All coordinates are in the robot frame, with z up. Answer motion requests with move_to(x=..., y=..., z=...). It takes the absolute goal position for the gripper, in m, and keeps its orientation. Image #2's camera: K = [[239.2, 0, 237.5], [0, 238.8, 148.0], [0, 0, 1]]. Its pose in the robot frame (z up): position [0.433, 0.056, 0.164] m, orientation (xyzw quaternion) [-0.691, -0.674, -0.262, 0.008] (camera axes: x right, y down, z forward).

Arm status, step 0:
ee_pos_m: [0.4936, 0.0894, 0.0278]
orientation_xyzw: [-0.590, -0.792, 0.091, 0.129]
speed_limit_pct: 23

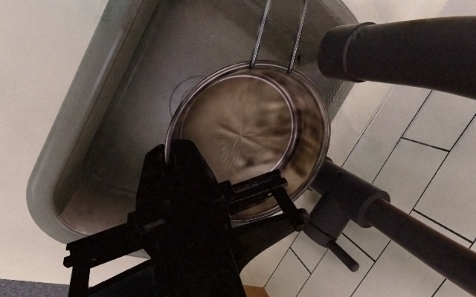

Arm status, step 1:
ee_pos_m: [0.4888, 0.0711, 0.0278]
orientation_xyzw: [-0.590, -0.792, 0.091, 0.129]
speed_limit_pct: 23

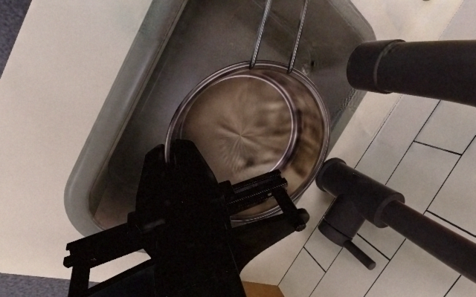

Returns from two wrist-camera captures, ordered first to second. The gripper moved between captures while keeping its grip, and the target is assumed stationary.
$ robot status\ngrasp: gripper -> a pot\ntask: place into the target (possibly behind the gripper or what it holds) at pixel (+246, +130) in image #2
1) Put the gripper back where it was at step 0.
move_to(x=0.4936, y=0.0894, z=0.0278)

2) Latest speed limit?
23%
